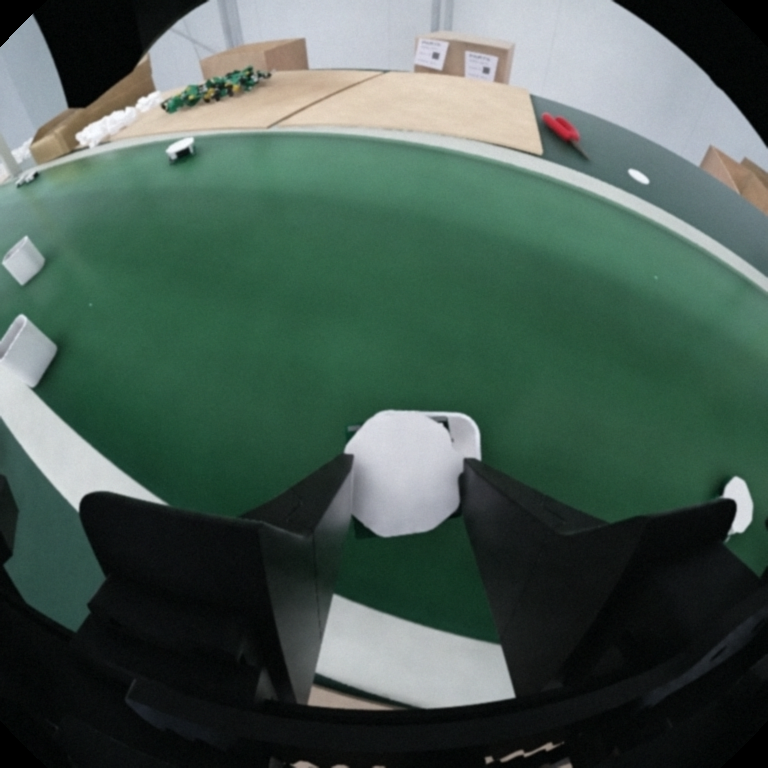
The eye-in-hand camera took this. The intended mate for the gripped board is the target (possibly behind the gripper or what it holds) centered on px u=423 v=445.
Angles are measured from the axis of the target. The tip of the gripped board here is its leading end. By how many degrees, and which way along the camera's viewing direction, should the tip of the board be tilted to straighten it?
5° toward the camera
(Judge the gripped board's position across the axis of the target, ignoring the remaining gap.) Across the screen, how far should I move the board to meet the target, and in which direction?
4.0 mm to the right
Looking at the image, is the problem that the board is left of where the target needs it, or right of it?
It's left of it.
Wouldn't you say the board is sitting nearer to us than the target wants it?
Yes
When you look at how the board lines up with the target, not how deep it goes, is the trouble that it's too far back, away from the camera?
No
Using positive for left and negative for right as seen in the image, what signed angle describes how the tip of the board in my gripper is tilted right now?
6°
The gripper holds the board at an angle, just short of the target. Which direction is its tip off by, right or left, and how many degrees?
Left, 6 degrees
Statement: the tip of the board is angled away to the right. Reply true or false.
false
